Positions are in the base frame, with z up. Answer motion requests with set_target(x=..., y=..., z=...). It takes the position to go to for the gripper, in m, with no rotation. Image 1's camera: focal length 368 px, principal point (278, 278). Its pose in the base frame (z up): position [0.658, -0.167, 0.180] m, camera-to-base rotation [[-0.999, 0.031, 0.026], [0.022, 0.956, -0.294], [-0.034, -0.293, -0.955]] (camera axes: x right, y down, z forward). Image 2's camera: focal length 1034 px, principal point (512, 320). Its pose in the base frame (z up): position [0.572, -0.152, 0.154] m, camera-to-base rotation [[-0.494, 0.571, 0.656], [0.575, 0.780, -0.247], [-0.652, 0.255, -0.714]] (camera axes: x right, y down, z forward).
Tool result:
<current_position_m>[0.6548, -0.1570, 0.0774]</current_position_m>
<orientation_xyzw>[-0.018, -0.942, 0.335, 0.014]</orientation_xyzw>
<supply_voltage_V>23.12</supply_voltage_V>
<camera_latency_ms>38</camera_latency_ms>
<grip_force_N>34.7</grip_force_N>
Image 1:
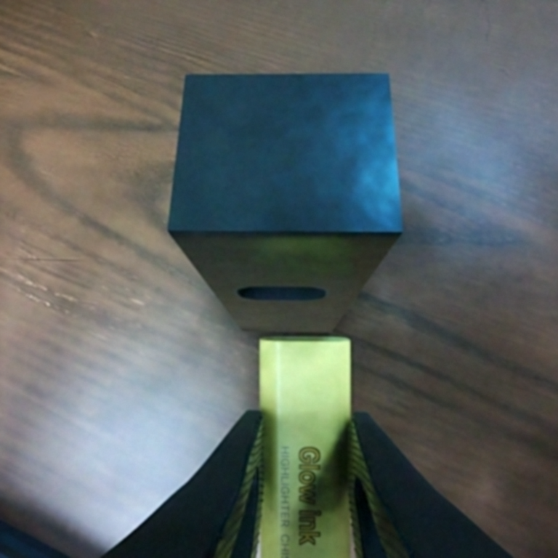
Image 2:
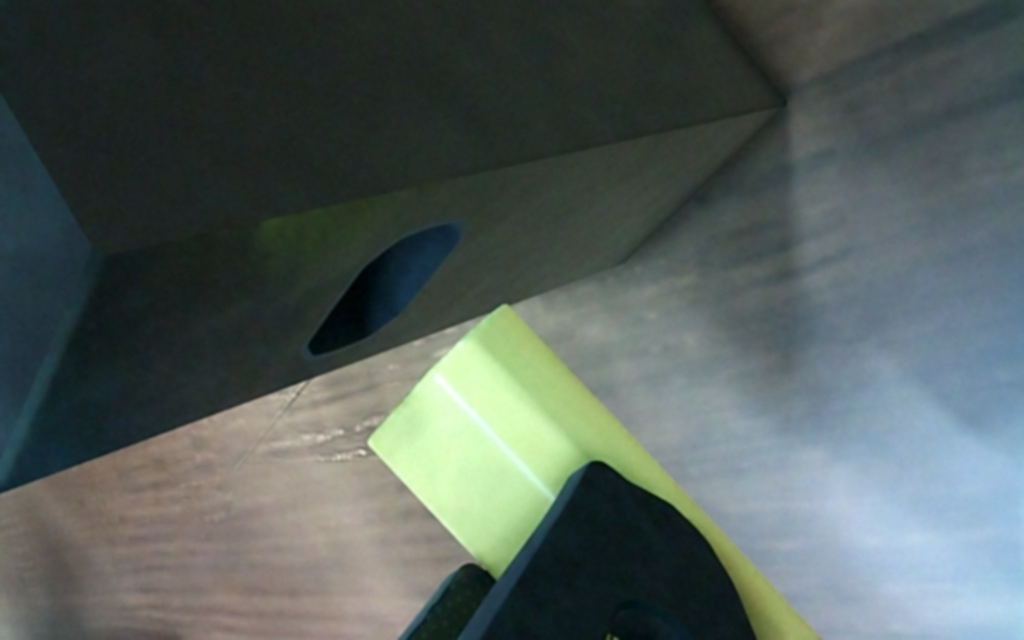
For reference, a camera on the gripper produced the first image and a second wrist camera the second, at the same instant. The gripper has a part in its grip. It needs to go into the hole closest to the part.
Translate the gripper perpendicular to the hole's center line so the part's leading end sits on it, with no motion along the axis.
set_target(x=0.6614, y=-0.1573, z=0.0708)

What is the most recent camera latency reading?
38 ms
